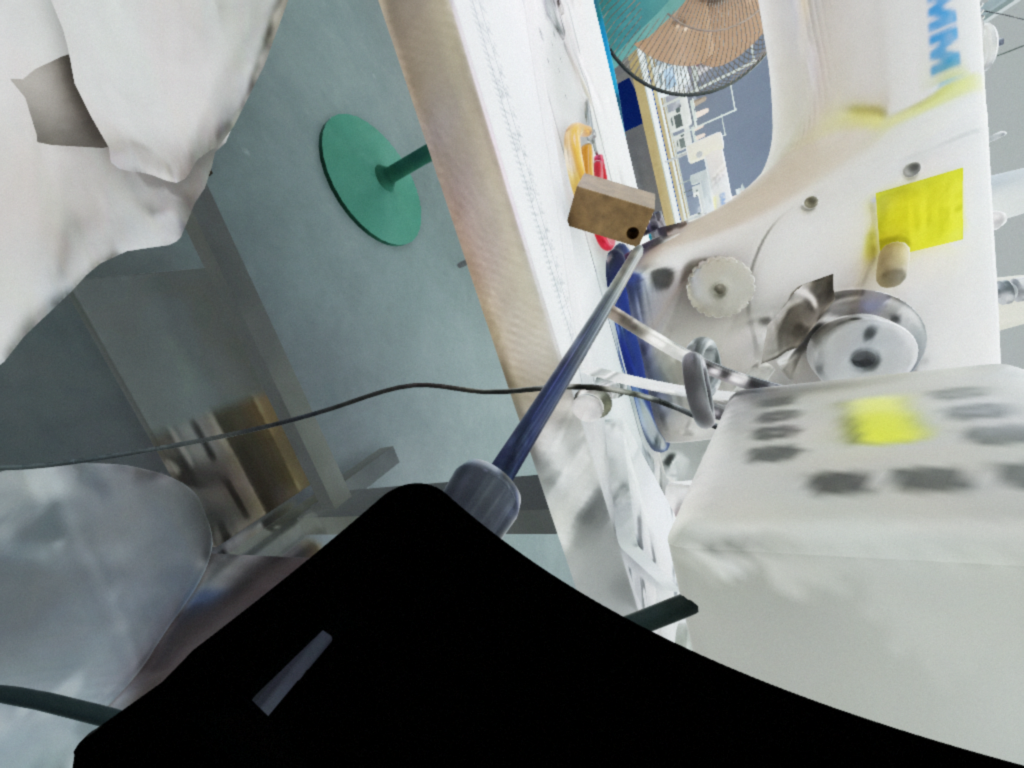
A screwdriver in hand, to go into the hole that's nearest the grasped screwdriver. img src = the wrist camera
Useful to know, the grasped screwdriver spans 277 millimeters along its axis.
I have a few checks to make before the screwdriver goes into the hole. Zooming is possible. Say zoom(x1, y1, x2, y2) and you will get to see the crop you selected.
zoom(590, 200, 690, 300)
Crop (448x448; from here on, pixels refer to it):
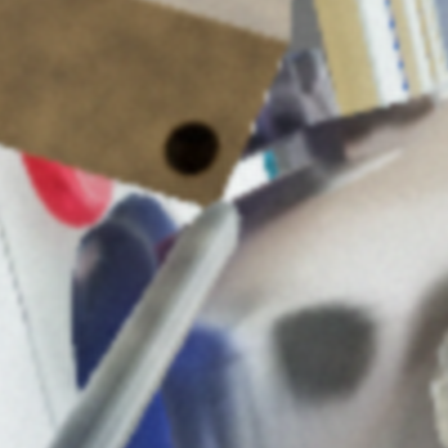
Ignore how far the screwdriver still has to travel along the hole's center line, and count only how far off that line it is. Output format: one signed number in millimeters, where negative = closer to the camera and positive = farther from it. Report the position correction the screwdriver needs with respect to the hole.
1.1
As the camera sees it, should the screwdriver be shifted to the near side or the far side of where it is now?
the far side
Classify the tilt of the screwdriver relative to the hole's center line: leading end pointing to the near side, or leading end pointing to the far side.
far side
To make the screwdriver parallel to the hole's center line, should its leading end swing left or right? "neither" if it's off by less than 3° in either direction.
left
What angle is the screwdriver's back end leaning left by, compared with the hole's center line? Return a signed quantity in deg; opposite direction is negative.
9
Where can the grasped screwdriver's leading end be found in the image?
[228, 206]
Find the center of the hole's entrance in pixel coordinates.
[191, 149]
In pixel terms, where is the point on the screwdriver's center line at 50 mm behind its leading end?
[141, 338]
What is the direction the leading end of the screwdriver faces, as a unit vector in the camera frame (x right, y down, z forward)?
[0.42, -0.54, 0.73]
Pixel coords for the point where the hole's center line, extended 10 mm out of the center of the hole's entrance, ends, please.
[187, 175]
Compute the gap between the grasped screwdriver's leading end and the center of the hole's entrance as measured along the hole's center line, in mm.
24.1 mm
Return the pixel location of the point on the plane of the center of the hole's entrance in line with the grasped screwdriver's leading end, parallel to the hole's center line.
[234, 142]
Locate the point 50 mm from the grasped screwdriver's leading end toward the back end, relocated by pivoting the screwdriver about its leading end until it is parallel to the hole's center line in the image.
[212, 377]
